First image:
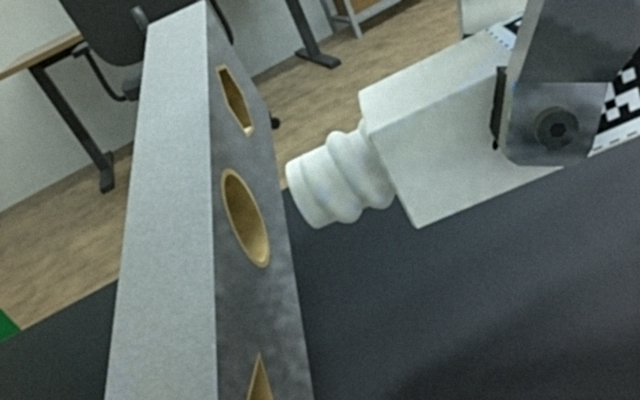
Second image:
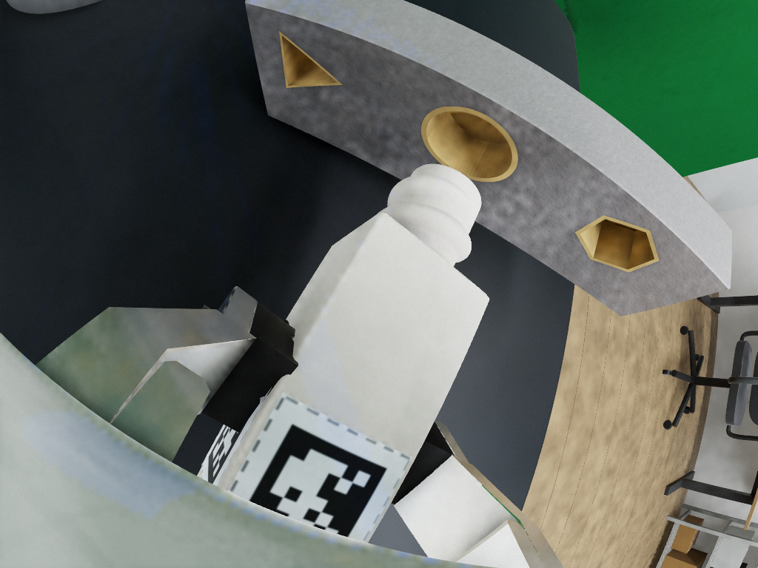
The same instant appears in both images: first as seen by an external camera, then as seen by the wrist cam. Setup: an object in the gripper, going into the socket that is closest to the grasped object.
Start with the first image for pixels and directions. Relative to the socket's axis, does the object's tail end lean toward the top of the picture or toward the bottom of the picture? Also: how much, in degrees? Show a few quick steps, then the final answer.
Leading end at (302, 196)
50 mm back along its center line: (474, 117)
If it were straight, that would be at (476, 128)
The difference has a component of 11.2 px toward the top of the picture
At about 3.85 px/mm, that's 11.2 / 3.85 = 2.9 mm
Its tail end leans asin(2.9 / 50) = 3° that way, so its leading end points toward the bottom of the picture
Answer: 3 degrees up
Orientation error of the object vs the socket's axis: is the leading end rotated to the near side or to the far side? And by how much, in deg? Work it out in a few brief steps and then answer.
Leading end at (302, 196)
50 mm back along its center line: (474, 117)
If it were straight, that would be at (476, 128)
The difference has a component of 2.0 px to the near side
At about 0.64 px/mm, that's 2.0 / 0.64 = 3.1 mm
Its tail end leans asin(3.1 / 50) = 4° that way, so its leading end points to the far side
Answer: 4 degrees to the far side
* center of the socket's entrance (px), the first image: (246, 217)
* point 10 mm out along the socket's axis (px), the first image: (279, 204)
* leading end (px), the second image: (446, 191)
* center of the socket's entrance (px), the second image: (468, 146)
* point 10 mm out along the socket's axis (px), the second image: (455, 171)
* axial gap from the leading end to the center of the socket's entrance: 16.9 mm
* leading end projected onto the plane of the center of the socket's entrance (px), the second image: (468, 148)
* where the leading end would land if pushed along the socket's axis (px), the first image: (247, 217)
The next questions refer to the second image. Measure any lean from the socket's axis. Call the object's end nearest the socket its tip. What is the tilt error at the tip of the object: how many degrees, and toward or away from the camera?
5° away from the camera
